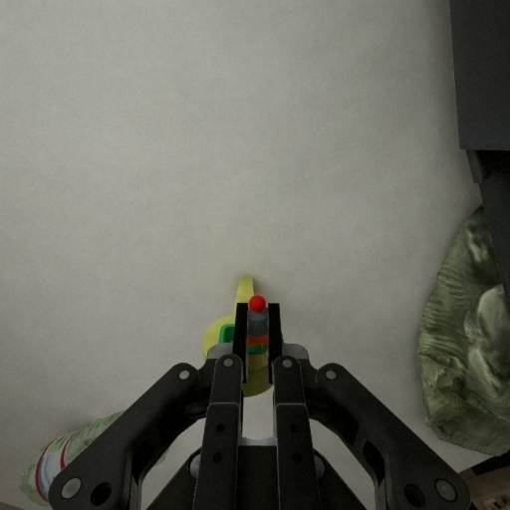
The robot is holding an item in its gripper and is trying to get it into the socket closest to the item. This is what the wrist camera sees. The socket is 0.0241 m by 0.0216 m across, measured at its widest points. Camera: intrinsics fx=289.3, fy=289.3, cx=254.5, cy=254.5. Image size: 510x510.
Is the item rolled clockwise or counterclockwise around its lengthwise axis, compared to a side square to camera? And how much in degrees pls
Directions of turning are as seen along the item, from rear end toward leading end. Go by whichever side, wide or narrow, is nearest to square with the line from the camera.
counterclockwise, 5.0°
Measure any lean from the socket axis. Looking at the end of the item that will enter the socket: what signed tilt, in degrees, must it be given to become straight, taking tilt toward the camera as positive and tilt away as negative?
3.7°
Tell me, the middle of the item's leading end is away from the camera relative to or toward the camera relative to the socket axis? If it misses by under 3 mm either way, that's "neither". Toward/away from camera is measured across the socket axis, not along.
neither
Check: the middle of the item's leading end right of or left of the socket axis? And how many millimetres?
right, 8.9 mm
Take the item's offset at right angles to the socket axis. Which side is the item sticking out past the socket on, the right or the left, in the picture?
right
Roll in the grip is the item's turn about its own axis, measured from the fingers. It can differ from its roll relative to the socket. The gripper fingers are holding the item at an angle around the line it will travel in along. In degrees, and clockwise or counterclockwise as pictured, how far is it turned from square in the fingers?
5.8 degrees, counterclockwise
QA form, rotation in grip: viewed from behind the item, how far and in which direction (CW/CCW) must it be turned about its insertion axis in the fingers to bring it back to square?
5.8° CW
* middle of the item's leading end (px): (257, 336)
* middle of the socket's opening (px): (242, 338)
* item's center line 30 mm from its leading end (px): (257, 297)
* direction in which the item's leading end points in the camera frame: [0.01, 0.86, 0.52]
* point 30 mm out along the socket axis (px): (242, 298)
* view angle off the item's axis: 43.2°
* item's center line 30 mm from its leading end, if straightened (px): (258, 295)
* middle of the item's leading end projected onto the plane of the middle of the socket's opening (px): (257, 339)
